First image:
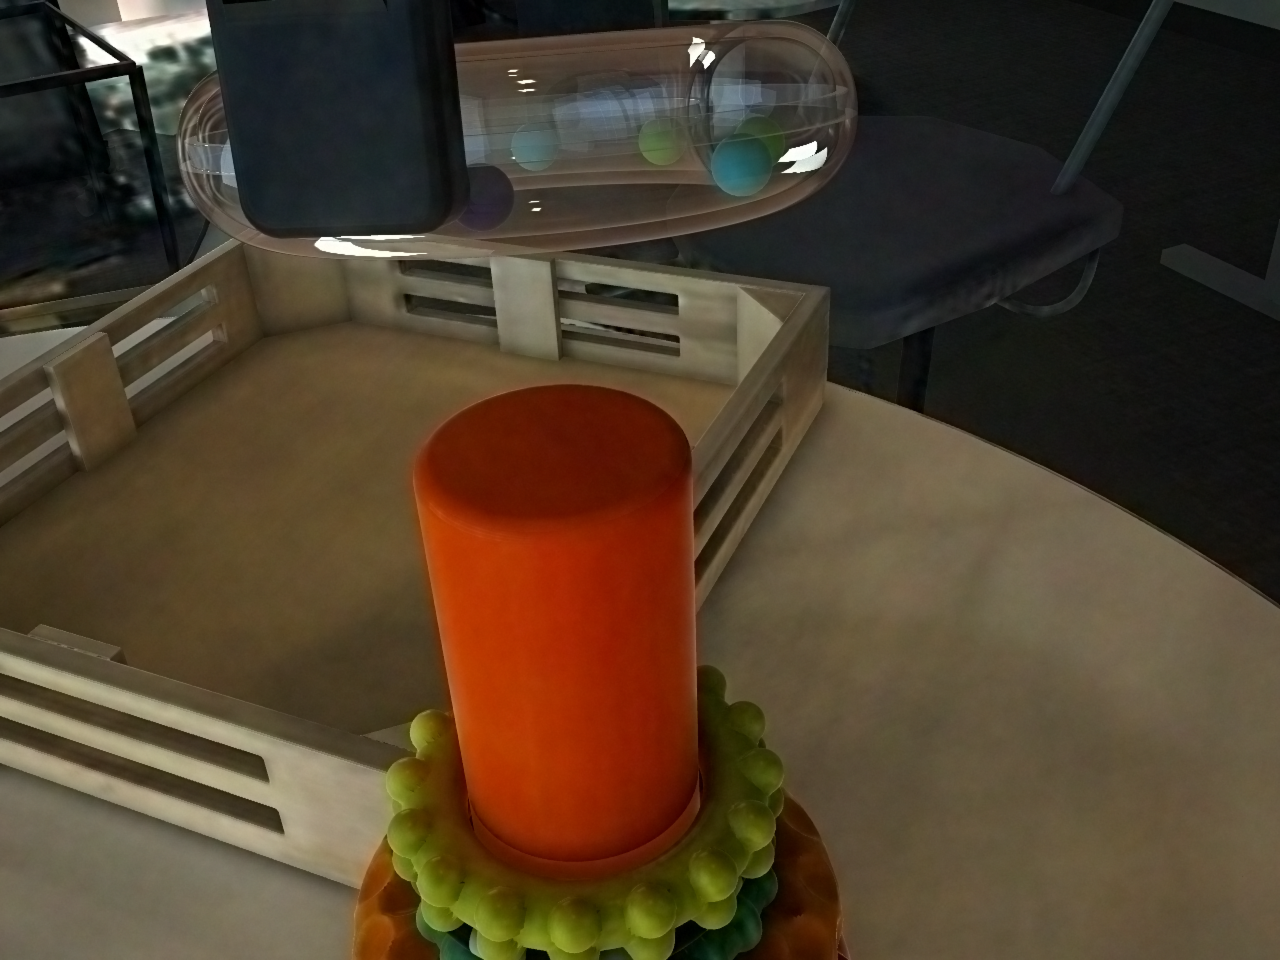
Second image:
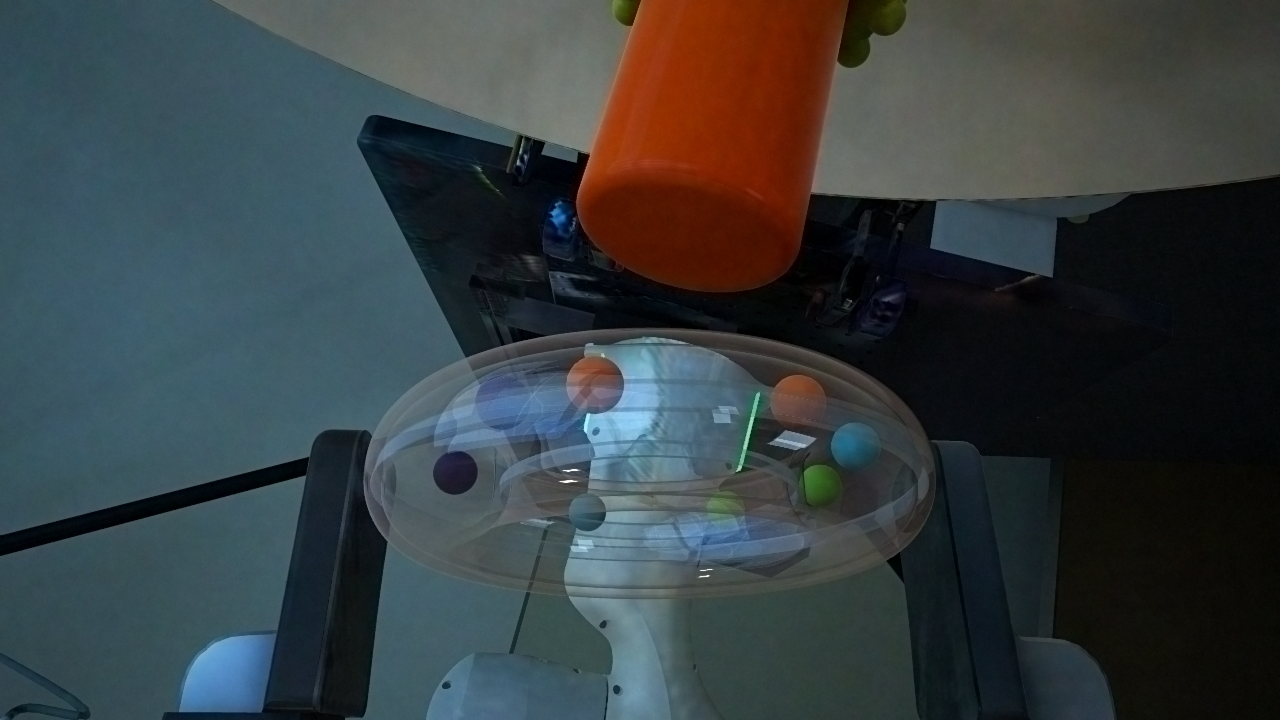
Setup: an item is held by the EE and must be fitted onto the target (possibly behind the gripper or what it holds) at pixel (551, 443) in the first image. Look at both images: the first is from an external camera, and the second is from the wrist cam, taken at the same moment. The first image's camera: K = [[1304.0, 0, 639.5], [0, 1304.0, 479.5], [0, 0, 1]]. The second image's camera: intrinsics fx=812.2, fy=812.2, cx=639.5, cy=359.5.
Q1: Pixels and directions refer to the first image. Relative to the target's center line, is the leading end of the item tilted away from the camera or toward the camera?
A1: Toward

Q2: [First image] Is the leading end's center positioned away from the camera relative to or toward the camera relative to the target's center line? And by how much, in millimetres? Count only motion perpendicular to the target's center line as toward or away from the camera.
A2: Away, 2.3 mm

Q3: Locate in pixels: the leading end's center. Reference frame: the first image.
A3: [531, 215]

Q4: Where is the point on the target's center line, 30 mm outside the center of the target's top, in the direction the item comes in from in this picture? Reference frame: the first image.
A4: [531, 247]

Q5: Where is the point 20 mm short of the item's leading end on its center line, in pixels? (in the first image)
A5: [515, 52]

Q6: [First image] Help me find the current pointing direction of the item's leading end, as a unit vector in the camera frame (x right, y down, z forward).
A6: [0.07, 0.94, 0.32]

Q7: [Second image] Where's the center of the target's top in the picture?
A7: [681, 245]

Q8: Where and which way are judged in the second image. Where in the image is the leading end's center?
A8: [648, 426]

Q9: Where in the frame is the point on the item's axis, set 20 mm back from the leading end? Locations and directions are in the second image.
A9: [649, 552]

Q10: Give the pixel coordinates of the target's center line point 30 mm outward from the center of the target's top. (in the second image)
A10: [640, 404]

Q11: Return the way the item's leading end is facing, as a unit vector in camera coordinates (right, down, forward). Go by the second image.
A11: [0.00, -0.90, 0.43]

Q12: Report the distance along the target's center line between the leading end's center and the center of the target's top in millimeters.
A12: 33.5 mm

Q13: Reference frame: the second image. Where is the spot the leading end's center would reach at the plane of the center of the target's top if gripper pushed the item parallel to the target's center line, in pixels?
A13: [694, 246]

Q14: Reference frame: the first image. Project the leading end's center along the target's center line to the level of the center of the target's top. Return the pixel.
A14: [552, 434]

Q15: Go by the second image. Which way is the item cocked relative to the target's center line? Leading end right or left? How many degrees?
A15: Left, 14 degrees
